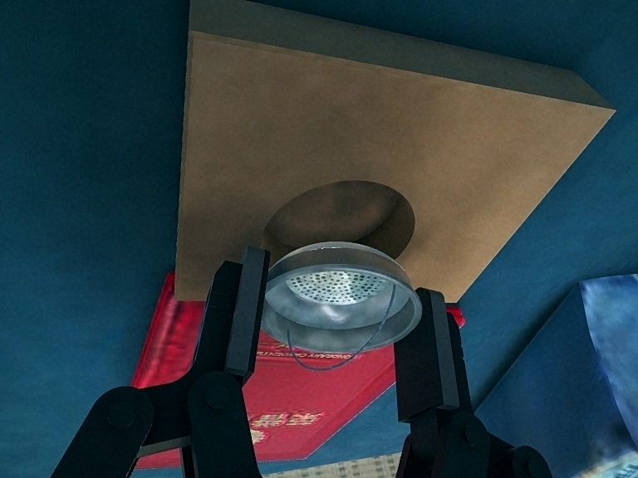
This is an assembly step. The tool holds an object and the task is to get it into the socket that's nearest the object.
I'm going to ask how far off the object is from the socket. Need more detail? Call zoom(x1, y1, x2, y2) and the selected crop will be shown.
zoom(200, 130, 470, 400)
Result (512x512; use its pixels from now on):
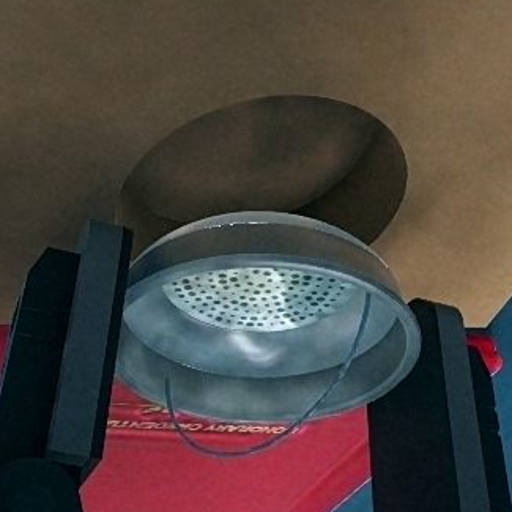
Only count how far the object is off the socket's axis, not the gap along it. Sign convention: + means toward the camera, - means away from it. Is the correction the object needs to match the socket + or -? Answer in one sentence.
The correction is +.
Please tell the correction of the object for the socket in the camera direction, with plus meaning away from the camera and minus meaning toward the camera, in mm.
-5 mm
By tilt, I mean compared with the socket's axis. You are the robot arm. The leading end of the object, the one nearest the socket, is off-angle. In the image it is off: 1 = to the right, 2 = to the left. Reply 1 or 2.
1
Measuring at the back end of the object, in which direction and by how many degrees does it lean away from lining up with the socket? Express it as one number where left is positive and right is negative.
+11°
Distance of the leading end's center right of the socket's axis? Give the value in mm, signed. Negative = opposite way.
-4
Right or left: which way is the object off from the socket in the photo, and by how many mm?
Left, 4 mm
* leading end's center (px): (258, 277)
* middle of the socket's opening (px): (263, 208)
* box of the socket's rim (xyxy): [116, 95, 406, 296]
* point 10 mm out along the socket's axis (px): (275, 252)
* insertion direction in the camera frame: [-0.17, -0.74, 0.65]
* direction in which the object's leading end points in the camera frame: [0.02, -0.77, 0.64]
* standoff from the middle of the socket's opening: 11 mm
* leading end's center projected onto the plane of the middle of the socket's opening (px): (246, 229)
